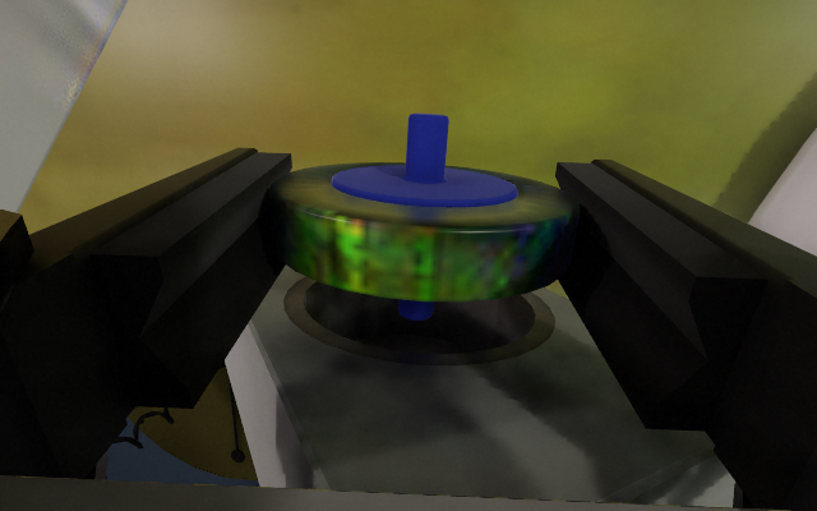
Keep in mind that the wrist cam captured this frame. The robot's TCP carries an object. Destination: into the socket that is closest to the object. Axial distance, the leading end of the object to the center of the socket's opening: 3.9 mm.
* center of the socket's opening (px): [419, 298]
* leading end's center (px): [415, 313]
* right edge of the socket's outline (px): [532, 307]
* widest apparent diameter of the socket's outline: 232 px
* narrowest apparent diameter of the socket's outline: 87 px
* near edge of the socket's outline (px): [415, 352]
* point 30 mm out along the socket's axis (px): [428, 188]
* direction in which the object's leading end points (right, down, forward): [-0.05, 0.94, 0.34]
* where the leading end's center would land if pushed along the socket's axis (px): [414, 329]
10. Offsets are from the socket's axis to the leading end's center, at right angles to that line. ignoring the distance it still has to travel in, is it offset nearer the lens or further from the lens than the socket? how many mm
nearer the lens, 19.6 mm
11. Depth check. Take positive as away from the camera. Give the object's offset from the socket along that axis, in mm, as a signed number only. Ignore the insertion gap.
-19.6
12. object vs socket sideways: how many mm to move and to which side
0.6 mm, right
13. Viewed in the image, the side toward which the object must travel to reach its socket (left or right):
Right
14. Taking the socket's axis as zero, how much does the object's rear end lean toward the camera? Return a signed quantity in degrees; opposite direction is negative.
4
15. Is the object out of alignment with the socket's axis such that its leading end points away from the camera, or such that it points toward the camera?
away
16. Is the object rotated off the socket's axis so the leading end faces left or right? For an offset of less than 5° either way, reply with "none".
none
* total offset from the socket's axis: 1.97 cm
